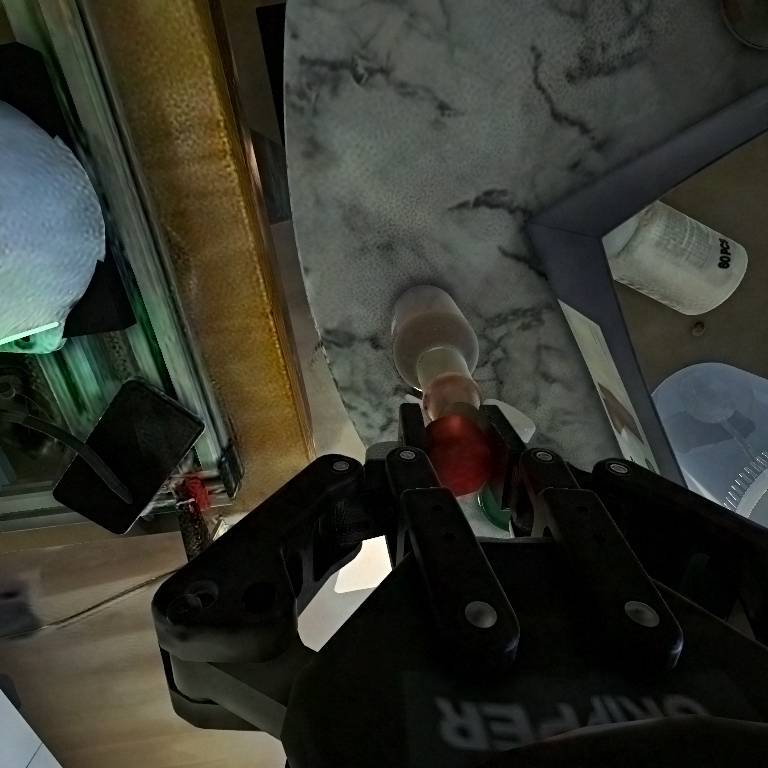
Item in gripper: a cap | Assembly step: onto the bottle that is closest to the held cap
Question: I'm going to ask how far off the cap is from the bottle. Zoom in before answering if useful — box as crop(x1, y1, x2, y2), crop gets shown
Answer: crop(390, 360, 530, 500)
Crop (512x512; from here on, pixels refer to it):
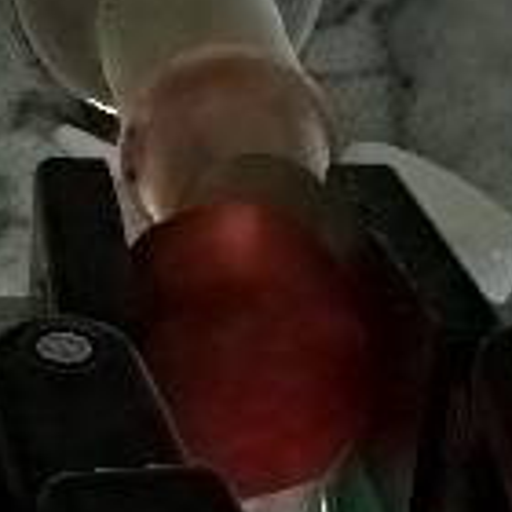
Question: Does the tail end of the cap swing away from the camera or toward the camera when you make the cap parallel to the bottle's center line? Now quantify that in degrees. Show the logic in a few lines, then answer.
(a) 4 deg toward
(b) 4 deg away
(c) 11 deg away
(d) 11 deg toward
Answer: If it were straight, the cap would be seen about 31° from end-on
It's seen about 35° from end-on
Its tail end leans 35 - 31 = 4° away from the camera, so its leading end points toward the camera
Answer: a
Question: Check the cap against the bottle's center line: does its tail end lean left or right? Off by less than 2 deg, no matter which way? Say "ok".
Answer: ok
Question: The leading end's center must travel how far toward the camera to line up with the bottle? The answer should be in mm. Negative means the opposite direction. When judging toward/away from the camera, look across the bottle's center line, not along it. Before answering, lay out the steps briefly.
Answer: Leading end at (220, 310), bottle at (253, 228)
Gap along the axis ≈ 18.4 mm
Pushed straight on, it lands at (197, 224)
Its miss has a component of 18.9 px toward the camera
Scale that way ≈ 8.11 px/mm
Offset = 18.9 / 8.11 = 2.3 mm
Answer: -2.3
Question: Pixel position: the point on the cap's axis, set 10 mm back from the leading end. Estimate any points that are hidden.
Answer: (237, 370)
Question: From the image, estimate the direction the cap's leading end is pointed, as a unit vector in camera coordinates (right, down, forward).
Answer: [-0.02, -0.44, 0.90]
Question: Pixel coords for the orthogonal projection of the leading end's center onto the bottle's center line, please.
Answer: (281, 314)
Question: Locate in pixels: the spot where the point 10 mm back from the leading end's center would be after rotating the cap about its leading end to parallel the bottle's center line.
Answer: (234, 364)
